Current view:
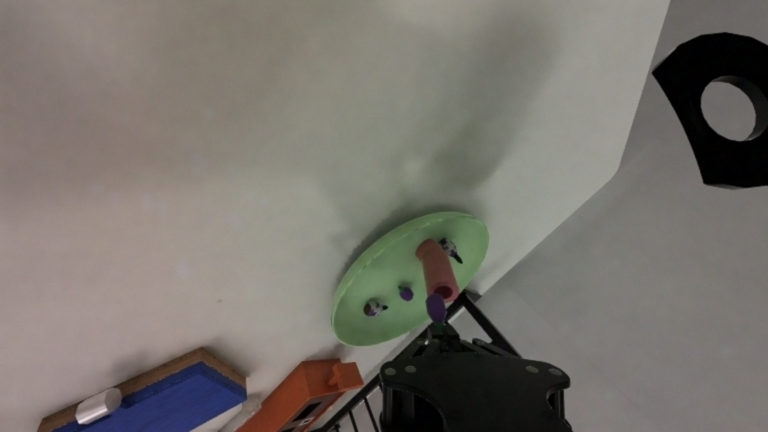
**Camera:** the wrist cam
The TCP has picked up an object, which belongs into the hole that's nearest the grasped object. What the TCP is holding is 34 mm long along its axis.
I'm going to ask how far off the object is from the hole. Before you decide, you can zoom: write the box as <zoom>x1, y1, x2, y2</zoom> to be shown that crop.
<zoom>370, 240, 470, 340</zoom>
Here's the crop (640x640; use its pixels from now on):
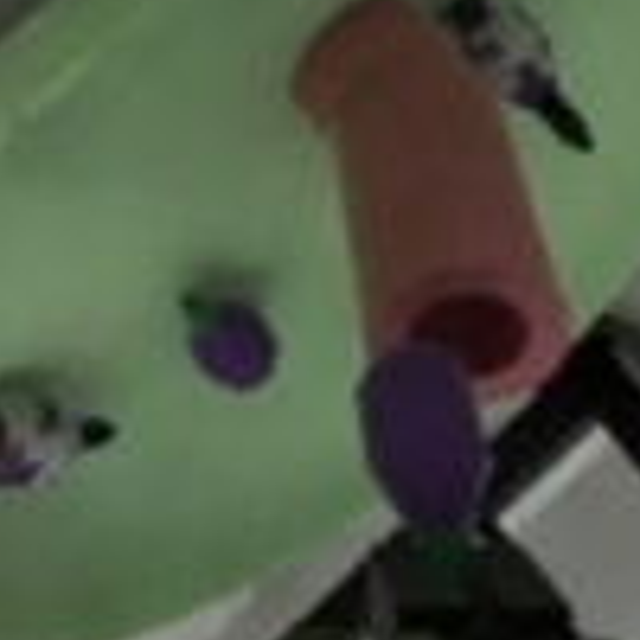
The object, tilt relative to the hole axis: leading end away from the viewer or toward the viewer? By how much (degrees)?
Toward, 7°
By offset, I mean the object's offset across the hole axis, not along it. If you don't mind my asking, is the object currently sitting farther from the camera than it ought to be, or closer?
closer
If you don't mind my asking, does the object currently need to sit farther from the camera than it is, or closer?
farther
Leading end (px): (408, 366)
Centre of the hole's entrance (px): (468, 338)
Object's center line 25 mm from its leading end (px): (445, 552)
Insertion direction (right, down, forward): [0.03, -0.49, 0.87]
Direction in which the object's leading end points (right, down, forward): [-0.01, -0.60, 0.80]
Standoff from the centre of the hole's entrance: 0.0112 m
